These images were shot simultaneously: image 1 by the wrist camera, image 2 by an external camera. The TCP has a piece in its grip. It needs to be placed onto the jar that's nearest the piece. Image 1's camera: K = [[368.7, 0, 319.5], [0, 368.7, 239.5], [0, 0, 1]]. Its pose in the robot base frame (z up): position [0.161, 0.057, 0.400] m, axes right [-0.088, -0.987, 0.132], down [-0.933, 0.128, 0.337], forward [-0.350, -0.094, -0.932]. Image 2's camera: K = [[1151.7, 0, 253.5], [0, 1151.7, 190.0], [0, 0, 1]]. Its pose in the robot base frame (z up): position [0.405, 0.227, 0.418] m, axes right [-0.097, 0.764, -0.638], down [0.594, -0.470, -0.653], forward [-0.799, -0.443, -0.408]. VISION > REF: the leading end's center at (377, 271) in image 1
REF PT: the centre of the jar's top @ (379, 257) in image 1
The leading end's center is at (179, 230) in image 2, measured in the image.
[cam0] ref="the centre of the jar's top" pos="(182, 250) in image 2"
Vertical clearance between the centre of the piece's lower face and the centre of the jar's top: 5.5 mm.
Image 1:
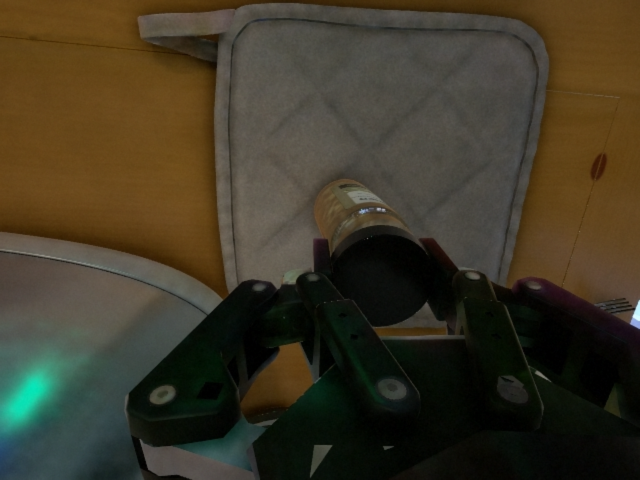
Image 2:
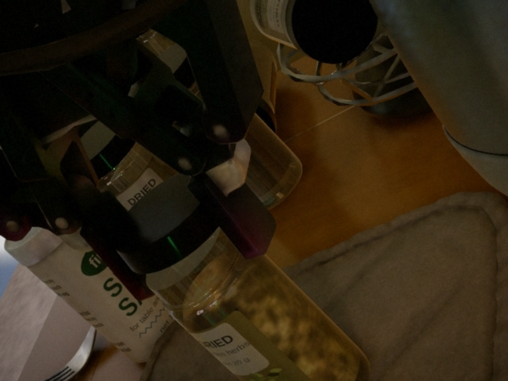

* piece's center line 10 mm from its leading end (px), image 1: (381, 283)
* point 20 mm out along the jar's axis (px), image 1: (393, 277)
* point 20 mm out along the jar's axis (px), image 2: (144, 214)
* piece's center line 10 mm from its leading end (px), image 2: (162, 210)
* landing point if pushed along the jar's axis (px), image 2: (189, 240)
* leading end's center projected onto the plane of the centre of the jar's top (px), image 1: (374, 266)

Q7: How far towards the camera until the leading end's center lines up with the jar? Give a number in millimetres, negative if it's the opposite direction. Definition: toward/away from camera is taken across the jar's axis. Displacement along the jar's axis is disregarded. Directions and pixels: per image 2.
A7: +1.9

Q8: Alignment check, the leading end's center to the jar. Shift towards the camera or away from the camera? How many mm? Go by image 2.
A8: 1.9 mm towards

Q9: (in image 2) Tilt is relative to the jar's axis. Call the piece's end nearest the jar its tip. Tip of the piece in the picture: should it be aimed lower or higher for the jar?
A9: higher

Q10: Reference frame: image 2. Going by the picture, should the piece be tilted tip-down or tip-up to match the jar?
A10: tip-up

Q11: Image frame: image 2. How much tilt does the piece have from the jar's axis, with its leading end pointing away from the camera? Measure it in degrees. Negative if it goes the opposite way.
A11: +1

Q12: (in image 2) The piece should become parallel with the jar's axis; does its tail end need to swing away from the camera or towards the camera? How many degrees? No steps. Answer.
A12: 1 deg away

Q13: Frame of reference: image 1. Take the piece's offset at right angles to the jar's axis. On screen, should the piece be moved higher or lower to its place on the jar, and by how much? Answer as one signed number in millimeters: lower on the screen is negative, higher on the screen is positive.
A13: +4.0 mm

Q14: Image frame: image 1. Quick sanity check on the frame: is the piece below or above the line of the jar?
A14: Below

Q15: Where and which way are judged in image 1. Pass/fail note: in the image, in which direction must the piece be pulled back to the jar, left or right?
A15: Right

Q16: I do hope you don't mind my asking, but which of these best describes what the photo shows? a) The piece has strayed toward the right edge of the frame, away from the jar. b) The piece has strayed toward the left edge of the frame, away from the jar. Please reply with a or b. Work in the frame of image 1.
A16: b
